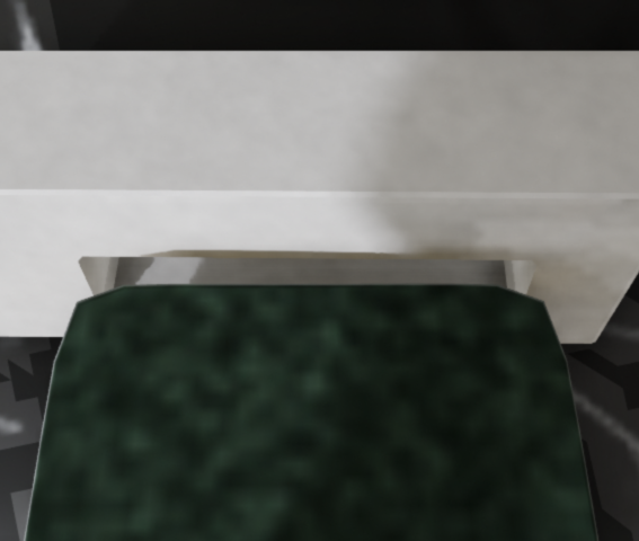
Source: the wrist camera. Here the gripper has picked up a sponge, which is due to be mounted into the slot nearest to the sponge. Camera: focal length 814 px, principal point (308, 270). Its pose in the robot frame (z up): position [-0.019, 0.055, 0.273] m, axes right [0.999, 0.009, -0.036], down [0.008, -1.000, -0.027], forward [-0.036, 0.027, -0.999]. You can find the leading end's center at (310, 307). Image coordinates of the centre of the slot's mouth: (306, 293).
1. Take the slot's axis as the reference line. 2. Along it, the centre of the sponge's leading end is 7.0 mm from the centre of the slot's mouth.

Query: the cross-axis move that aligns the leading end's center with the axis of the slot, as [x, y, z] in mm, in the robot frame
[-1.0, -3.7, -6.5]

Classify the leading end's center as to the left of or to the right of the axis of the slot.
right

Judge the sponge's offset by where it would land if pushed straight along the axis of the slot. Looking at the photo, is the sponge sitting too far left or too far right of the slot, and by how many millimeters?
Too far right, 0.7 mm

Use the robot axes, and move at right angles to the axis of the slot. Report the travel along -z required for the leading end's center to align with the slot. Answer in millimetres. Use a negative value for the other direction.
6.5

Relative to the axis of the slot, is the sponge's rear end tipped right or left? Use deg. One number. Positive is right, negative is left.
2

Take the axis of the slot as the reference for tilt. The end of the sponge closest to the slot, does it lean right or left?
It leans left.

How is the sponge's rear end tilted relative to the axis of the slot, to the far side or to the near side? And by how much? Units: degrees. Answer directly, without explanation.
far side, 2°

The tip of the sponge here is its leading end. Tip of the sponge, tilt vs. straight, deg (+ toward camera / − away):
2°

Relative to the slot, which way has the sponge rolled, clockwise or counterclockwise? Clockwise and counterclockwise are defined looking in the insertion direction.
clockwise

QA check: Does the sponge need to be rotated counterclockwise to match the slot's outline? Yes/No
Yes

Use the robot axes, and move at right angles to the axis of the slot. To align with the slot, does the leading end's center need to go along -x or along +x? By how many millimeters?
-x, 1.0 mm

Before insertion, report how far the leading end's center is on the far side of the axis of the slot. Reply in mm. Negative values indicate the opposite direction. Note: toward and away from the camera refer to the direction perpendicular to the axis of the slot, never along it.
-7.6

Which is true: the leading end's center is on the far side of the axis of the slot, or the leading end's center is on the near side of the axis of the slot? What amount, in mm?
near side, 7.6 mm

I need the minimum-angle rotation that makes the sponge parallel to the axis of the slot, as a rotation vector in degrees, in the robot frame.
[-2, -1, -1]

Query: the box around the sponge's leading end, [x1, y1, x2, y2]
[113, 277, 505, 333]

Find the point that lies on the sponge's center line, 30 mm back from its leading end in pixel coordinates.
(311, 491)

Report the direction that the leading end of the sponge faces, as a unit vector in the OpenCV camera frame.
[0.00, -0.87, 0.49]

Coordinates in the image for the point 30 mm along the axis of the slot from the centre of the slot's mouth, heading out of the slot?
(301, 458)

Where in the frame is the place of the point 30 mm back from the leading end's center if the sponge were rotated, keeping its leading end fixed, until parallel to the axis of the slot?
(305, 489)

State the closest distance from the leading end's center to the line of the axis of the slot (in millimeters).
7.6 mm
